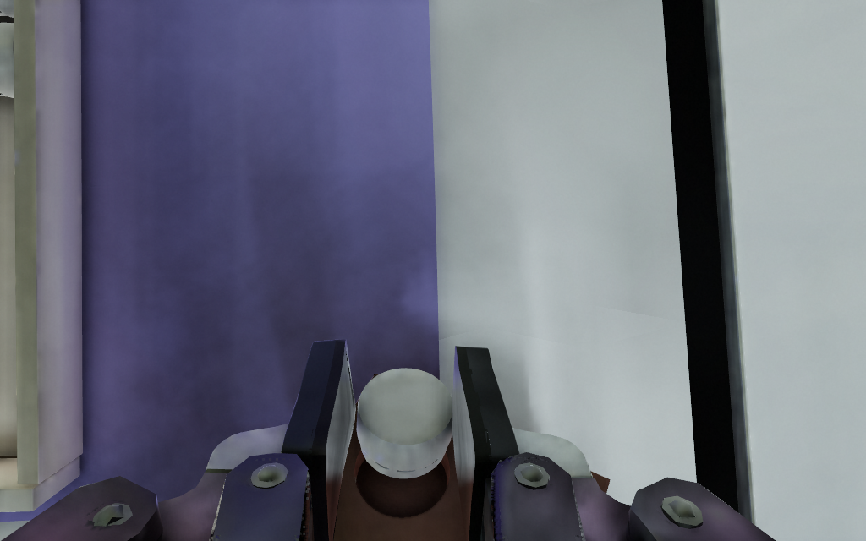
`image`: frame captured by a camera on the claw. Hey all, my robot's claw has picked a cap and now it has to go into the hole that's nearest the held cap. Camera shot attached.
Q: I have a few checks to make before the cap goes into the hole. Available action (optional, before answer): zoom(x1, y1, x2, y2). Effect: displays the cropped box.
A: zoom(280, 331, 490, 541)
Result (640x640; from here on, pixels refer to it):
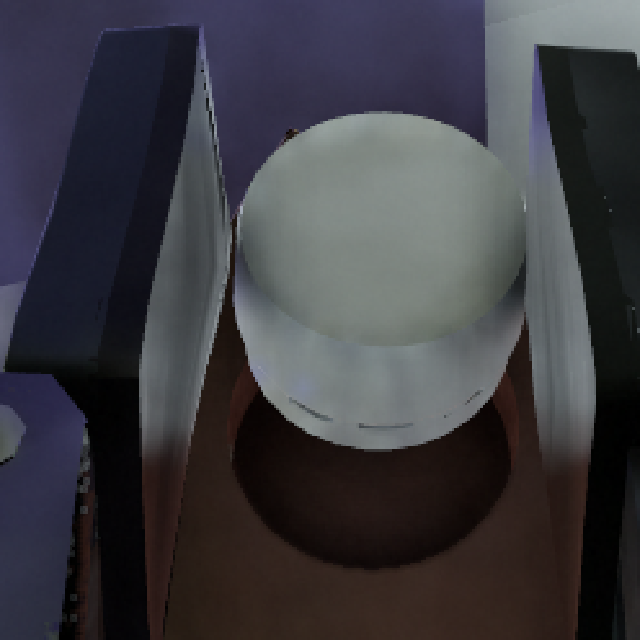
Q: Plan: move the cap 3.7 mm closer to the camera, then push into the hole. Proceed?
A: No. Swing the cap's tail end 7.9° closer to the camera, pivoting on its leading end. Then make that move, and guide it straight in.
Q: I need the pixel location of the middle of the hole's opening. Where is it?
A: x=374, y=420
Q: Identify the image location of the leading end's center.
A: x=378, y=329
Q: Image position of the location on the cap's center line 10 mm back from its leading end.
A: x=383, y=250
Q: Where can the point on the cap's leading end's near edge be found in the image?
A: x=373, y=451
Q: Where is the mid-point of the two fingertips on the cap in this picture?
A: x=384, y=160
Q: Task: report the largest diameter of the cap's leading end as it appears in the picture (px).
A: 268 px
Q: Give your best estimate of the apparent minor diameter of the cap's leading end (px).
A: 229 px
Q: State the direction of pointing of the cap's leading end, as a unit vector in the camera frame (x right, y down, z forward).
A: [-0.07, 0.77, 0.64]
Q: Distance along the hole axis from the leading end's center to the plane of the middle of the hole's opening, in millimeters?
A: 8.2 mm
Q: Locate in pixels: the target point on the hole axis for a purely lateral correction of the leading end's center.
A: x=376, y=375
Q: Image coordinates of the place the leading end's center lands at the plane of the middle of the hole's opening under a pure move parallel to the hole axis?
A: x=376, y=376
